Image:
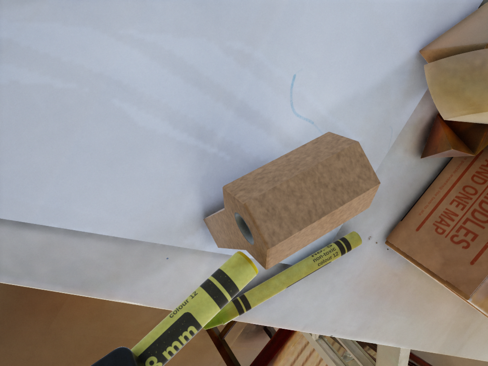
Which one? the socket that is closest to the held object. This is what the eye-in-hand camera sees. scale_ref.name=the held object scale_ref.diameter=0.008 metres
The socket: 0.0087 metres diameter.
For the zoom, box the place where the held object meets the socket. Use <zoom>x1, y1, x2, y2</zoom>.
<zoom>110, 166, 310, 366</zoom>
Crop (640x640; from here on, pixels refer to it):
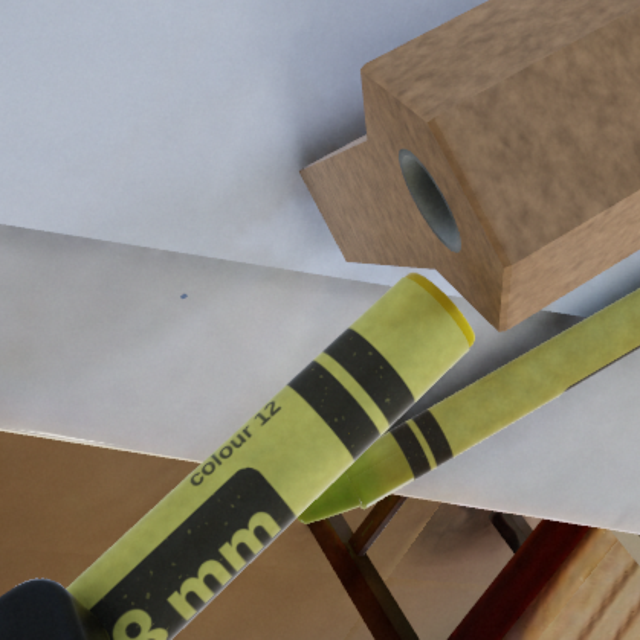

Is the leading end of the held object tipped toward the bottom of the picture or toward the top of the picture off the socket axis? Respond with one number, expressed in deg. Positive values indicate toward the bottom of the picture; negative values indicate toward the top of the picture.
-12

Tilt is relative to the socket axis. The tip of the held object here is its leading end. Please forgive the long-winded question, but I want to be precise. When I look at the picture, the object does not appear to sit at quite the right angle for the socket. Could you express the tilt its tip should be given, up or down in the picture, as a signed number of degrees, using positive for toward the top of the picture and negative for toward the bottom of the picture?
-12°

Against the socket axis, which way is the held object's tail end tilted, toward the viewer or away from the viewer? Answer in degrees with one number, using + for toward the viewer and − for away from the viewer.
1

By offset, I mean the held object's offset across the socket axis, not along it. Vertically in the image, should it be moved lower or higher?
Higher

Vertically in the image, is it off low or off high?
Low

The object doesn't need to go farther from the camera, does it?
Yes, it does.

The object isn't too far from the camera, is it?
No, it isn't.
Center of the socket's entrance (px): x=429, y=200
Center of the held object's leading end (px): x=443, y=305
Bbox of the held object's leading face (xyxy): [409, 269, 477, 342]
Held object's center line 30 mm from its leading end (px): x=157, y=577
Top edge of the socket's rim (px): x=403, y=156
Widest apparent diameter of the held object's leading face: 98 px
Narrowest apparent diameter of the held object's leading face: 22 px
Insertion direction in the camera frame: [0.85, -0.44, 0.29]
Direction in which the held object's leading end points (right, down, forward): [0.72, -0.61, 0.34]
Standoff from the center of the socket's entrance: 4 mm
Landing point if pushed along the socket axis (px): x=479, y=284
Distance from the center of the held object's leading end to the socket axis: 8 mm
